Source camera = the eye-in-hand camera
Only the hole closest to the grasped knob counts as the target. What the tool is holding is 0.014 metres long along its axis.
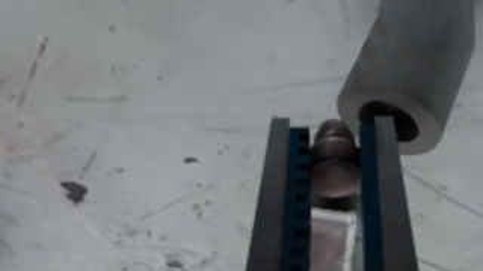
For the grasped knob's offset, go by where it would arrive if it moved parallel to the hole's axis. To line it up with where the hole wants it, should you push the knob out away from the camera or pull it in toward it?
Push out
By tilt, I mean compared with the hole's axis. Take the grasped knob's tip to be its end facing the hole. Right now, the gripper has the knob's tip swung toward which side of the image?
Left
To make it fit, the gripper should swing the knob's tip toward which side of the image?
Right
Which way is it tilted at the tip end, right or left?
left
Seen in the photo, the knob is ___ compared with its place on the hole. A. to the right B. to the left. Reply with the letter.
B
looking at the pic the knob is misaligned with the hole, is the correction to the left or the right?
to the right
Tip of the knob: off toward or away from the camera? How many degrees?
Away, 20°
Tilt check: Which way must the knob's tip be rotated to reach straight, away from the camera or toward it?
The tip must be rotated 20° toward the camera.
